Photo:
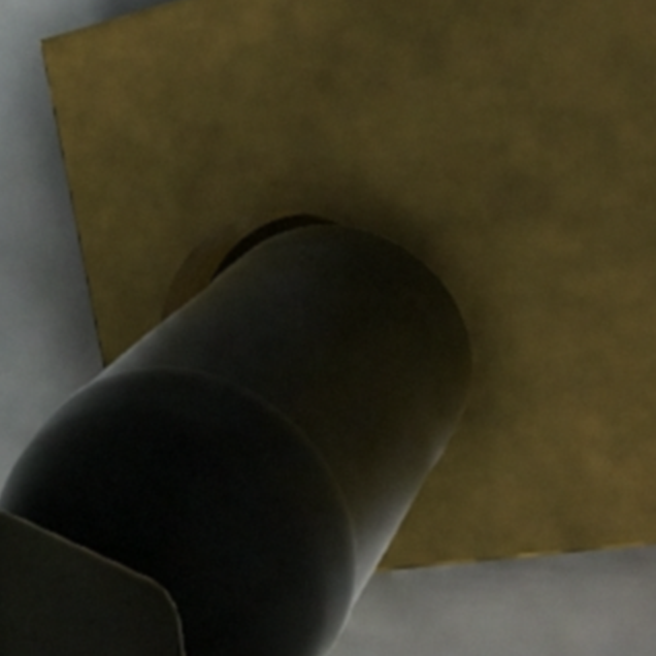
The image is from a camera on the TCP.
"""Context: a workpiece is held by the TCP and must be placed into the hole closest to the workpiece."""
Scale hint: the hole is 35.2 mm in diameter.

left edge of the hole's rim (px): (156, 340)
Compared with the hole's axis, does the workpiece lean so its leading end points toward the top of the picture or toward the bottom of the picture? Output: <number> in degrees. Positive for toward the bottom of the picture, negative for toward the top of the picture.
-14
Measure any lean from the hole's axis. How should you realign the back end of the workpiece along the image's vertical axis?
Tilt it up
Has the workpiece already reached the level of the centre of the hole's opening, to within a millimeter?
no
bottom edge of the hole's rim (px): (283, 478)
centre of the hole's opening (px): (283, 344)
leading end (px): (340, 348)
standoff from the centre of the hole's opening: 8.9 mm
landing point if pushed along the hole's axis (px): (356, 343)
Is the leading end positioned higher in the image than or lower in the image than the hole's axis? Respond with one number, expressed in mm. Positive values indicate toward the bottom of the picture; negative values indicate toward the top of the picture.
-0.5
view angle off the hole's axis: 16 deg
